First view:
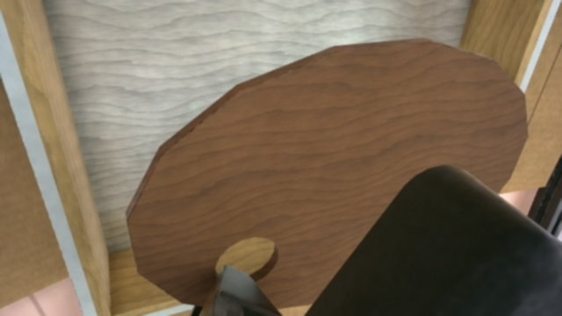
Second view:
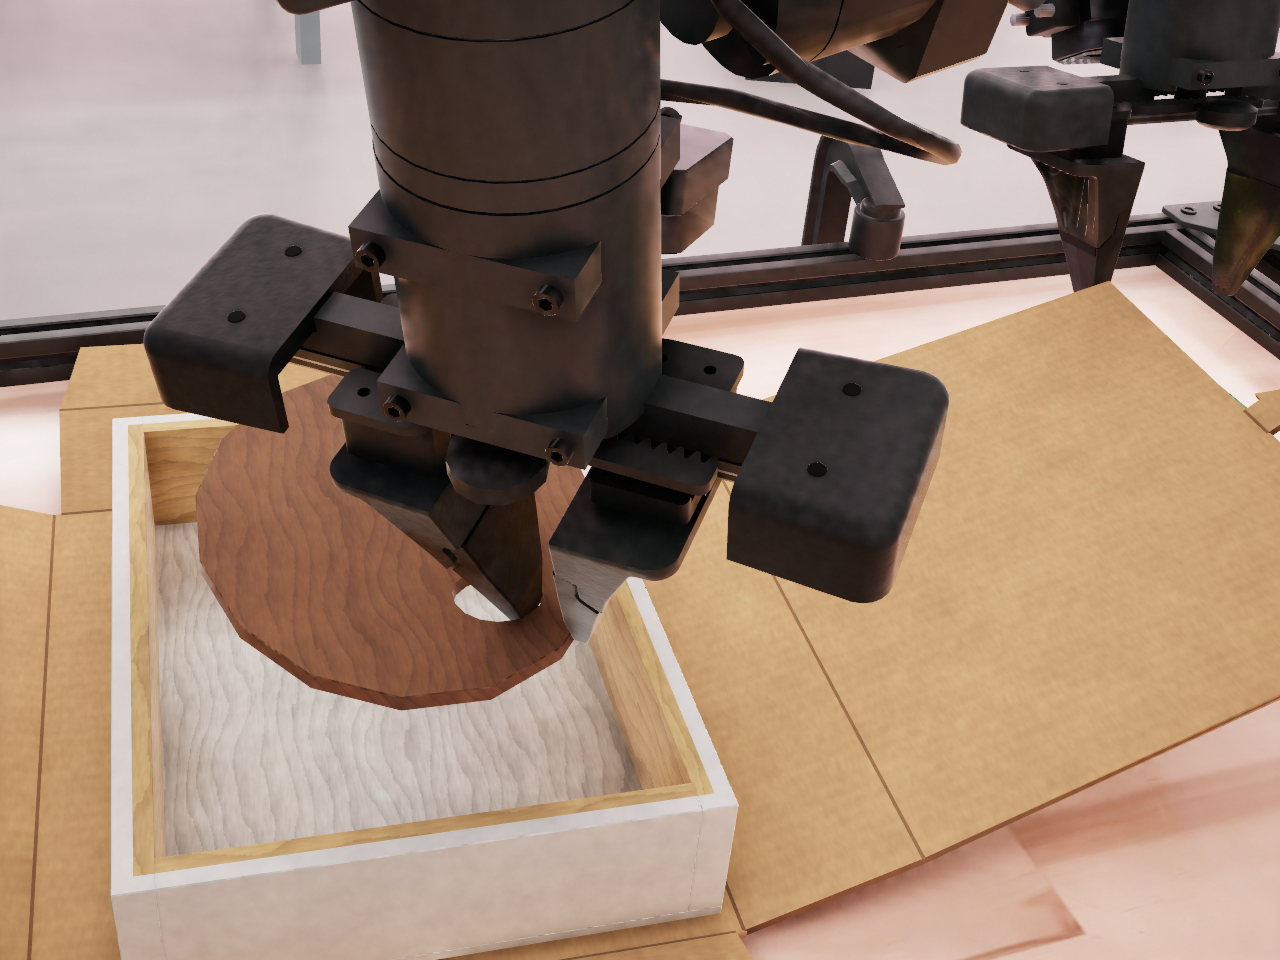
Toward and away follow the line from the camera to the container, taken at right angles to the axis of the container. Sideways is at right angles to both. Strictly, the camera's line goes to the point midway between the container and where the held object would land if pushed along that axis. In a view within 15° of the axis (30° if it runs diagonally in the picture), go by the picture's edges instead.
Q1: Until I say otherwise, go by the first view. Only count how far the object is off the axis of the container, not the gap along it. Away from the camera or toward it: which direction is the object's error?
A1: Away from the camera.

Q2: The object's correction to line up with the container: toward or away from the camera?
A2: Toward

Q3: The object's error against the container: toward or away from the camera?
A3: Away
